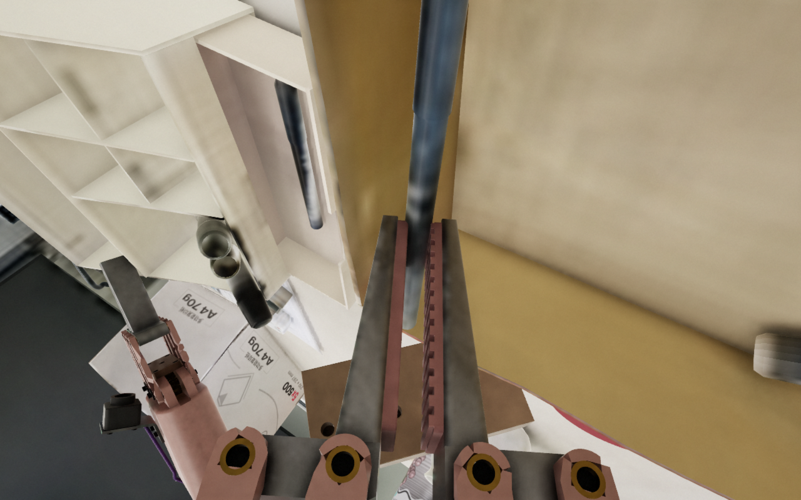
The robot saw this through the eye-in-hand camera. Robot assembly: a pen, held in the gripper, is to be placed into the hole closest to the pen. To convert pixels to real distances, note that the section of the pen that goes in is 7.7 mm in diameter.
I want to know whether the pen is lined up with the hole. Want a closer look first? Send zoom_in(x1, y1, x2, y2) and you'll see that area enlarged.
zoom_in(290, 250, 470, 430)
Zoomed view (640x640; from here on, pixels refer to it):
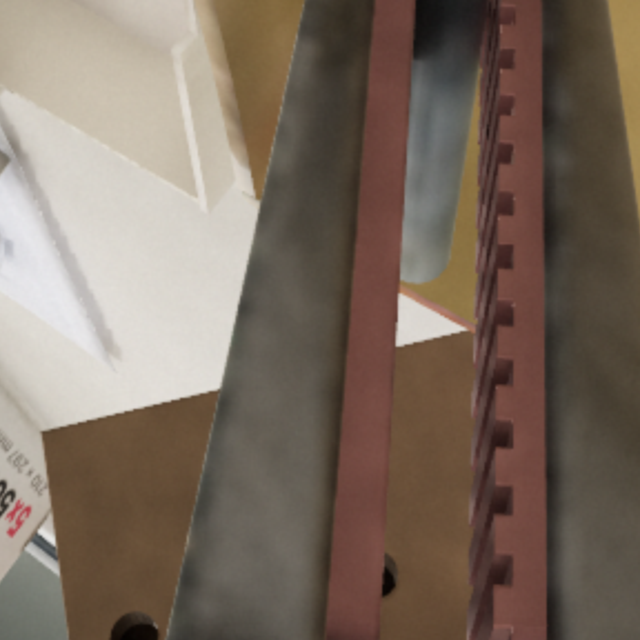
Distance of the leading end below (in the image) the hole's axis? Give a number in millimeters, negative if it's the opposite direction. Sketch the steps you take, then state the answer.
Leading end at (414, 256), hole at (374, 574)
Gap along the axis ≈ 125.4 mm
Pushed straight in, it lands at (379, 522)
Its miss has a component of 52.0 px toward the top of the picture
Scale that way ≈ 5.78 px/mm
Offset = 52.0 / 5.78 = 9.0 mm
=> -9.0
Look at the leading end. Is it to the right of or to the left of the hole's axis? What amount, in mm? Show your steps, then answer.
Leading end at (414, 256), hole at (374, 574)
Gap along the axis ≈ 125.4 mm
Pushed straight in, it lands at (379, 522)
Its miss has a component of 4.1 px to the right
Scale that way ≈ 5.54 px/mm
Offset = 4.1 / 5.54 = 0.7 mm
=> right, 0.7 mm
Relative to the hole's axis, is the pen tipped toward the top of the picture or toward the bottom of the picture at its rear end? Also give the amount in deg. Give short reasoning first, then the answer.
Leading end at (414, 256)
30 mm back along its center line: (433, 99)
If it were straight, that would be at (431, 133)
The difference has a component of 34.6 px toward the top of the picture
At about 9.43 px/mm, that's 34.6 / 9.43 = 3.7 mm
Its rear end leans asin(3.7 / 30) = 7° that way, so its leading end points toward the bottom of the picture
=> up, 7 deg
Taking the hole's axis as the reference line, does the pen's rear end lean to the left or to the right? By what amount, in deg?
right, 1 deg
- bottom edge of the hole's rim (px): (374, 599)
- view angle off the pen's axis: 30 deg
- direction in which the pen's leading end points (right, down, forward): [-0.05, 0.63, 0.77]
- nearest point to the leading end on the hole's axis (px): (408, 335)
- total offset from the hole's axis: 9.0 mm
